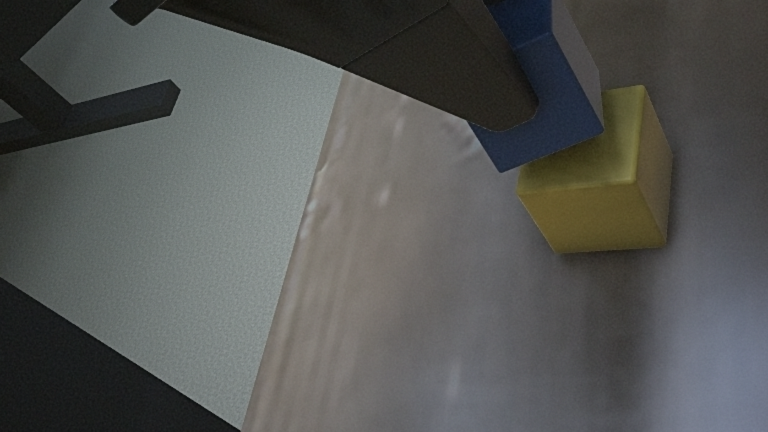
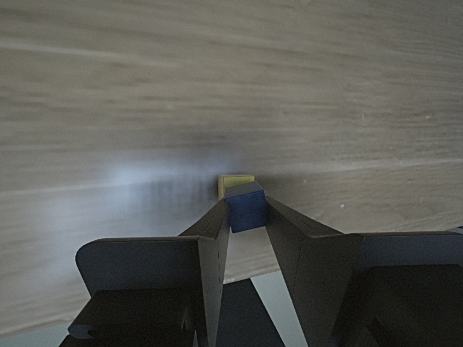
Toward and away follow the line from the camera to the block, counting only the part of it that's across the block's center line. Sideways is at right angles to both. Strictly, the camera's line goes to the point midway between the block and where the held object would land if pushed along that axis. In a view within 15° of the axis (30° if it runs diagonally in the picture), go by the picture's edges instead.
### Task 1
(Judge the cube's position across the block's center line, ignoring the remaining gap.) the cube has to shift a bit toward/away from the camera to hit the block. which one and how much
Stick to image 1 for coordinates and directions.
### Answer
toward, 1 mm
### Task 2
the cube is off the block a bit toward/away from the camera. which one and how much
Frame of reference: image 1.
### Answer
away, 1 mm
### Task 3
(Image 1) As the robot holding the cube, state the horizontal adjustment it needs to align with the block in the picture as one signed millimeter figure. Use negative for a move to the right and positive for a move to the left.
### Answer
-4 mm
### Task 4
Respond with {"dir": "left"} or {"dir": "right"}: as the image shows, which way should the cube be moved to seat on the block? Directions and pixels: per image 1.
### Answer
{"dir": "right"}
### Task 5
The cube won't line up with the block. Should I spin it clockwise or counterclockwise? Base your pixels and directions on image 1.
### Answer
Spin it 14° clockwise.
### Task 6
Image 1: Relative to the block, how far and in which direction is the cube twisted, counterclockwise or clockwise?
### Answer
It's twisted 14° counterclockwise.
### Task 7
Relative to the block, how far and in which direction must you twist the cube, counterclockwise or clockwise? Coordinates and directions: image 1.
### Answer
Twist it 14° clockwise.
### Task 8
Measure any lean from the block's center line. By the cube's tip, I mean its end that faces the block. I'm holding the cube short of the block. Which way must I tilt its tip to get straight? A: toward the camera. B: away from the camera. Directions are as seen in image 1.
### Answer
B
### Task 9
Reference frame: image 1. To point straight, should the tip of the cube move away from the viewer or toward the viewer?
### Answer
away
